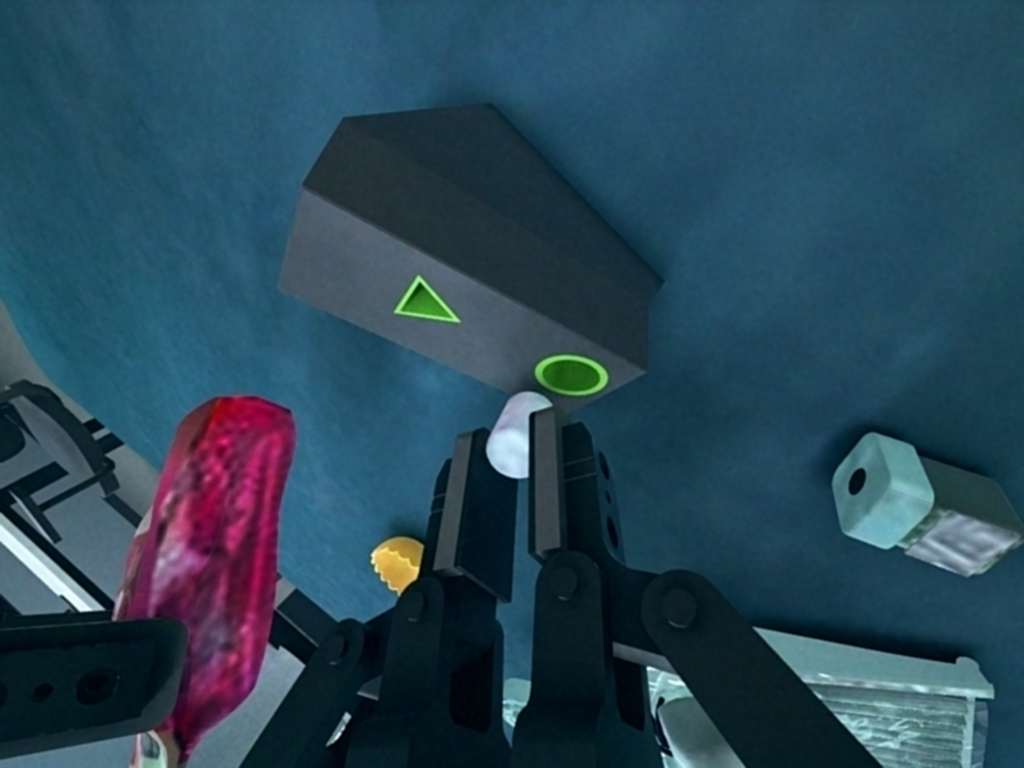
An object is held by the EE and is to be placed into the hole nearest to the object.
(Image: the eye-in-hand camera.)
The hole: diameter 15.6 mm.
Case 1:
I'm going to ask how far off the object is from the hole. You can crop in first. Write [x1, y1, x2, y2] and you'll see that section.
[420, 330, 650, 560]
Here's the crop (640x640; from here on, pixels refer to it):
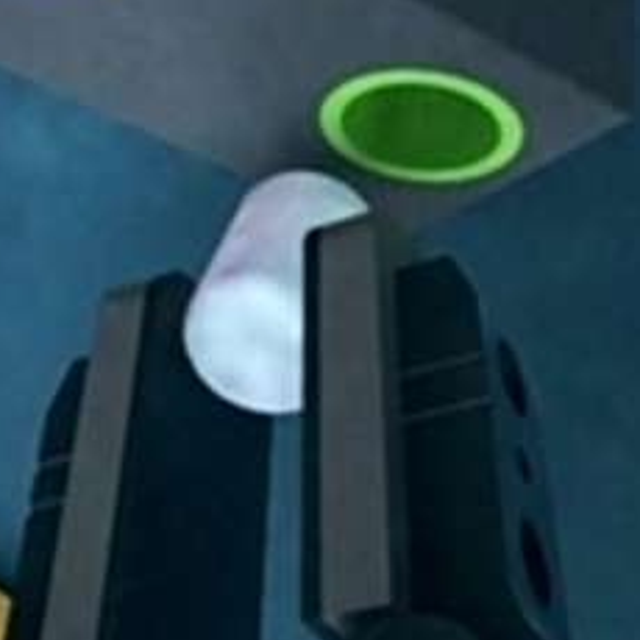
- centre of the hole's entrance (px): [419, 129]
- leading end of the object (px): [308, 231]
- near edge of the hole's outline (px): [429, 84]
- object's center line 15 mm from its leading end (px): [276, 312]
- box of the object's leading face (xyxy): [238, 167, 380, 293]
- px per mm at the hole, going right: 10.3
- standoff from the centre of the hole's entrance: 7.5 mm
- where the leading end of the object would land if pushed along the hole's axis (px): [318, 169]
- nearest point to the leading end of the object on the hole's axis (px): [412, 195]

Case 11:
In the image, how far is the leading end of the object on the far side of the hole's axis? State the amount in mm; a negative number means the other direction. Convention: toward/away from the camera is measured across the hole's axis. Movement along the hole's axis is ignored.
10.3

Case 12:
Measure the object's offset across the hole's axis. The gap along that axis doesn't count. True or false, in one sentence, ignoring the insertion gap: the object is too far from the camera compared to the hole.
True, it is too far from the camera.

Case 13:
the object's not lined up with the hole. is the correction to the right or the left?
to the right

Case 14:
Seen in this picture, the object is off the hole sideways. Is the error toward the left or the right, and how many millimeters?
Toward the left, 9.5 mm

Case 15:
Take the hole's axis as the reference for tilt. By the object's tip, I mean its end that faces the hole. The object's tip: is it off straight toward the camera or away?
Away, by 31°.

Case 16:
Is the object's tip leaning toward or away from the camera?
It's leaning away from the camera.

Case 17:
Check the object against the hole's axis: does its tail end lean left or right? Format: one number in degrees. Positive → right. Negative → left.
-5
